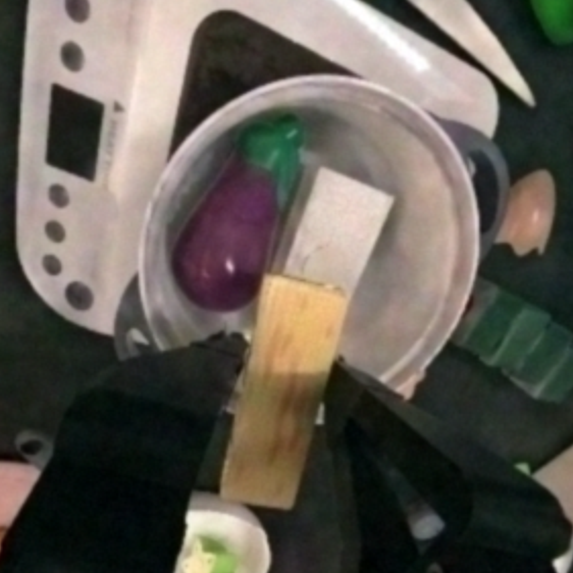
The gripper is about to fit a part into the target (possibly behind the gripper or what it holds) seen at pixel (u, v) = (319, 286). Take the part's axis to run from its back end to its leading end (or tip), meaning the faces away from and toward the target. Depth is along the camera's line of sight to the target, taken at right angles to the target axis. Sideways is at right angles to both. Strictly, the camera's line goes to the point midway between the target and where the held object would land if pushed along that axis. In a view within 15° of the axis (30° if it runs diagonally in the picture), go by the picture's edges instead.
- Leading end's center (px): [278, 393]
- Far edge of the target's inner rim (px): [367, 406]
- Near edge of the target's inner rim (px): [243, 101]
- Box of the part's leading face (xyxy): [220, 270, 343, 494]
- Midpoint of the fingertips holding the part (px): [286, 355]
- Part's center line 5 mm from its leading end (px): [279, 398]
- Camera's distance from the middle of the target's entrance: 14.7 cm
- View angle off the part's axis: 20°
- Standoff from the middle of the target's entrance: 18.5 mm
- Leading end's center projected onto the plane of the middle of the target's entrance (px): [270, 366]
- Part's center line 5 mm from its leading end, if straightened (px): [280, 401]
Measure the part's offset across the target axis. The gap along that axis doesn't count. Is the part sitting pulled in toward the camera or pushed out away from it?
Pushed out away from the camera, 19.8 mm.
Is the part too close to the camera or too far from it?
Too far
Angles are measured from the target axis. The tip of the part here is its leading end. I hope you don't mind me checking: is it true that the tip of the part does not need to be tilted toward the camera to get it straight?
No
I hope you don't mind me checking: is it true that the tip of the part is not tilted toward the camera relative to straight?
Yes
